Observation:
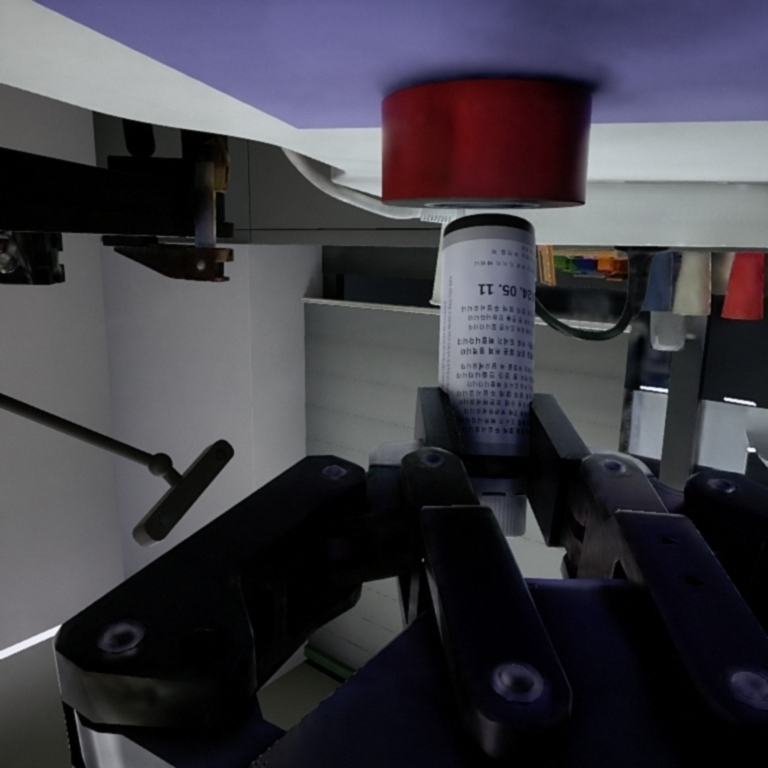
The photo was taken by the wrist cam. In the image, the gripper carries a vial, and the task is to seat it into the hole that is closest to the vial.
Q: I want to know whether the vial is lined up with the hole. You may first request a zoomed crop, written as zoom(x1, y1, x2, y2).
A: zoom(290, 150, 740, 600)
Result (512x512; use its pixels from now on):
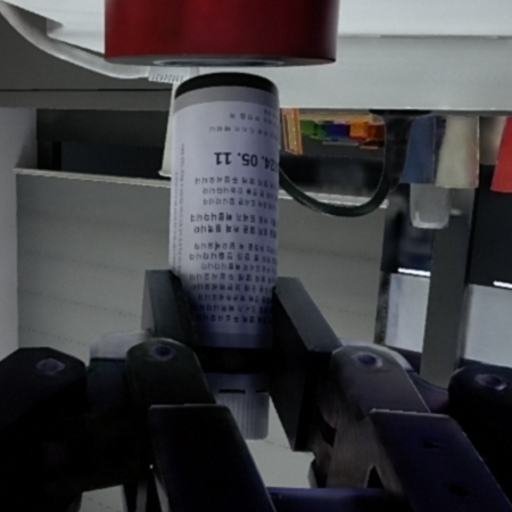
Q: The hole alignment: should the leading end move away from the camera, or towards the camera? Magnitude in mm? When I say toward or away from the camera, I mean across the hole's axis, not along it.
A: Unclear from this view: probably between 5.0 mm towards and 17.0 mm away. A closer look or another angle would help.
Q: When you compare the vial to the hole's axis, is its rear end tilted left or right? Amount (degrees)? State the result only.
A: right, 1 deg
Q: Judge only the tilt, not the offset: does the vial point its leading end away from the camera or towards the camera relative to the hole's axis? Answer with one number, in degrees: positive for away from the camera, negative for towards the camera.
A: +19
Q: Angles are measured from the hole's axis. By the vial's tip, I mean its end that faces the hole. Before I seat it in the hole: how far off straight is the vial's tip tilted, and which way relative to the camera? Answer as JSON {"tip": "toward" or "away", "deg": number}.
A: {"tip": "away", "deg": 19}
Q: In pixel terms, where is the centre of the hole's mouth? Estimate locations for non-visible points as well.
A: (218, 63)
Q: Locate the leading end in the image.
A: (226, 88)
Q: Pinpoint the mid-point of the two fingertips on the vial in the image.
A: (217, 314)
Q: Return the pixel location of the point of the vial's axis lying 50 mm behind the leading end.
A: (221, 306)
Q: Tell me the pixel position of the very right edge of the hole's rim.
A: (278, 63)
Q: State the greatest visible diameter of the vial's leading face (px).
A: 104 px
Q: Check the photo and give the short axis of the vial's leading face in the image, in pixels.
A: 35 px
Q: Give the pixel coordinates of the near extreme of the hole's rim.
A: (217, 60)
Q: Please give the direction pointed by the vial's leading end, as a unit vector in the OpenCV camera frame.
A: [0.04, -0.99, 0.11]
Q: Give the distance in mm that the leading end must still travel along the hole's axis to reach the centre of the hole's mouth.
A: 5.5 mm
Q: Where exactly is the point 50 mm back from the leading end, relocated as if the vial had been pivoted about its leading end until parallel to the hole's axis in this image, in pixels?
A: (216, 299)
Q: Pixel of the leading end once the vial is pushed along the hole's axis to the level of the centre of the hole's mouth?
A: (227, 63)
